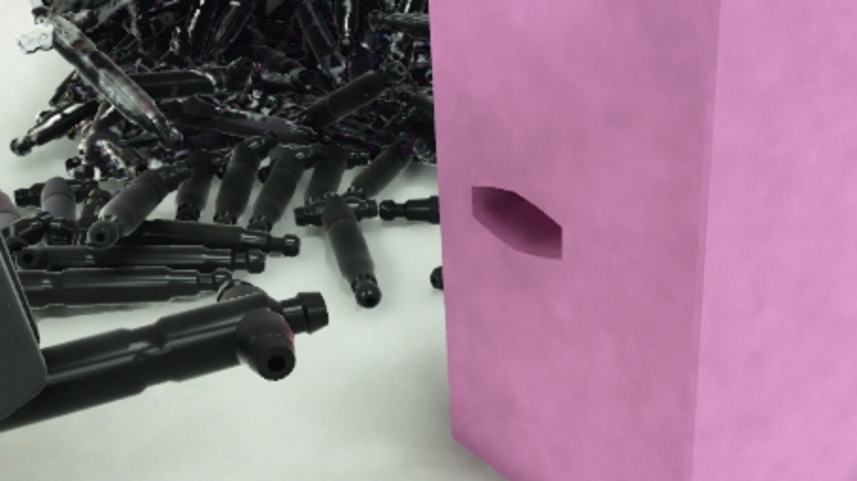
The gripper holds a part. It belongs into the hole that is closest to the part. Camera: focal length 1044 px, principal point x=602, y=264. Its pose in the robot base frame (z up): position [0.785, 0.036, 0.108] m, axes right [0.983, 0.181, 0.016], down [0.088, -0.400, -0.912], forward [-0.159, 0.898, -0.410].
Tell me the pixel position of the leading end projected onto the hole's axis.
x=313, y=281

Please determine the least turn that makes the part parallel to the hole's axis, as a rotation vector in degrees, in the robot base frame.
[-3, 2, 11]

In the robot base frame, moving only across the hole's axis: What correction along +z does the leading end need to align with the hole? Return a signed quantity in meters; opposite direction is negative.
+0.003

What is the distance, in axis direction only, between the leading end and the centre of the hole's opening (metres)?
0.033

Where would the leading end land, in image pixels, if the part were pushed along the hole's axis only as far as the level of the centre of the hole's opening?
x=523, y=245

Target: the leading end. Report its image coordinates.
x=323, y=308

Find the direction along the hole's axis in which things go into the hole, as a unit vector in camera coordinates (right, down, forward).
[0.75, -0.26, 0.61]

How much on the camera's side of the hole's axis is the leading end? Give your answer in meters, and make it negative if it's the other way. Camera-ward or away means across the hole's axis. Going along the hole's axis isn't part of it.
0.000

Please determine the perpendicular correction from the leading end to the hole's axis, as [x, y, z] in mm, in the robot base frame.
[-1.6, 1.2, 3.2]

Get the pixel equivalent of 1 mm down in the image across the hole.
6.7

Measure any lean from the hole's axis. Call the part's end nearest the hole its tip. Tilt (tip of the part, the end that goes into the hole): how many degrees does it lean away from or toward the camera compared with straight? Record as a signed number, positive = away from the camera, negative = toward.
-11.4°

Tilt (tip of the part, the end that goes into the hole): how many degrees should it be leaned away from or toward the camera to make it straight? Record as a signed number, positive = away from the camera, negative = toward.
11.4°

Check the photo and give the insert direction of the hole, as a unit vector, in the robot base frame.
[0.61, 0.79, 0.00]

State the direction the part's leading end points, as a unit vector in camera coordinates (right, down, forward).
[0.86, -0.25, 0.44]

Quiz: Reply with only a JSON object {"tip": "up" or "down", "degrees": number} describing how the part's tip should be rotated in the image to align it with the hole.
{"tip": "up", "degrees": 2.2}

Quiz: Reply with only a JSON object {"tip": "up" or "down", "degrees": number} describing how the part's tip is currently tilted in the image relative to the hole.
{"tip": "down", "degrees": 2.2}

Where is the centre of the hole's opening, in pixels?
x=514, y=221

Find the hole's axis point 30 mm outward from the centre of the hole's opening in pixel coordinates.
x=332, y=275

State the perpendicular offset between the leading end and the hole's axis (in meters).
0.004
